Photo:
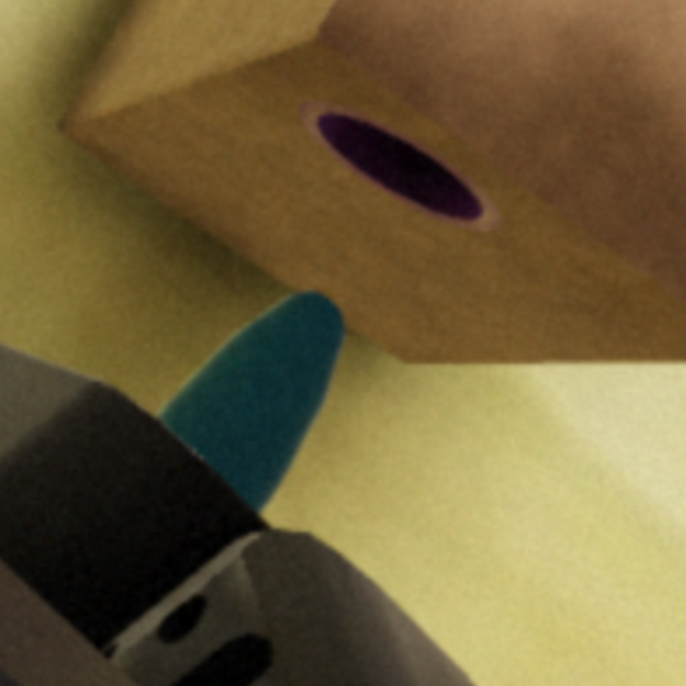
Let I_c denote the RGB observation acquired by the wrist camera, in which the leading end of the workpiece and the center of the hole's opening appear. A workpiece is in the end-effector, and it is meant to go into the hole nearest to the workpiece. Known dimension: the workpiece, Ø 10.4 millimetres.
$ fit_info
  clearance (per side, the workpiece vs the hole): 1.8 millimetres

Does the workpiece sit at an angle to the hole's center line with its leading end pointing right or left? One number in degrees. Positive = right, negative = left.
5

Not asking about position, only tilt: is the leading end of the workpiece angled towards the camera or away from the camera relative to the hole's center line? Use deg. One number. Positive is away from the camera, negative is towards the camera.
12
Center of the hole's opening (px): [399, 167]
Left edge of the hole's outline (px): [317, 118]
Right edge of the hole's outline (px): [481, 216]
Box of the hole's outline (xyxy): [317, 113, 481, 219]
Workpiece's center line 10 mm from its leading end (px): [247, 410]
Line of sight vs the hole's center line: 75°
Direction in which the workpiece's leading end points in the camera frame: [0.52, -0.77, 0.38]
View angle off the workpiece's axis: 67°
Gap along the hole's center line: 11.8 mm
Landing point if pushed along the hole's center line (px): [403, 170]
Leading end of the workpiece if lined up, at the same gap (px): [319, 303]
